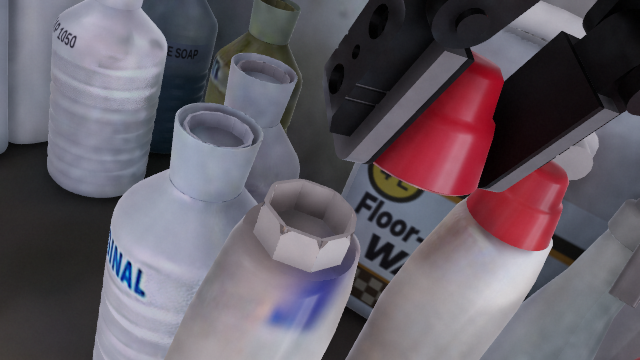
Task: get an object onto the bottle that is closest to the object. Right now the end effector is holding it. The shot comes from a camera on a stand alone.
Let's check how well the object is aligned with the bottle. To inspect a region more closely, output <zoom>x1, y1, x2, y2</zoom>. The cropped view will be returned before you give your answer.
<zoom>160, 10, 510, 360</zoom>
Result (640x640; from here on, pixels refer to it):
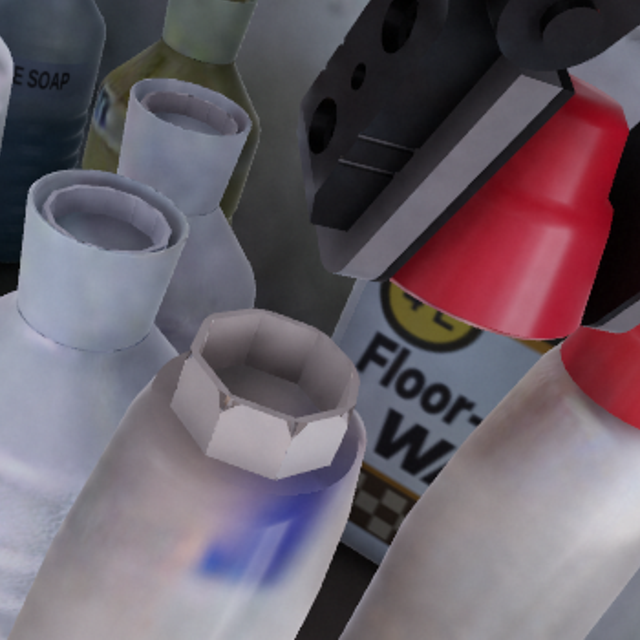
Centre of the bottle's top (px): (277, 360)
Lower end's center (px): (459, 268)
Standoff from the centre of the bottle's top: 27.8 mm
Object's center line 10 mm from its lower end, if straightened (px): (490, 206)
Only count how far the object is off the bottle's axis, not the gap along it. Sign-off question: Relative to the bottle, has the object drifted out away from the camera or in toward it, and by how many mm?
In toward the camera, 1.7 mm
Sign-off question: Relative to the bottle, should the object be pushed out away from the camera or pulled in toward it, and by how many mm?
Out away from the camera, 1.7 mm
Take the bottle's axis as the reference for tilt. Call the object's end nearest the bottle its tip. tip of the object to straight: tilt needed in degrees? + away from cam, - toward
+5°
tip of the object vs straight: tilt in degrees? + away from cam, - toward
-5°
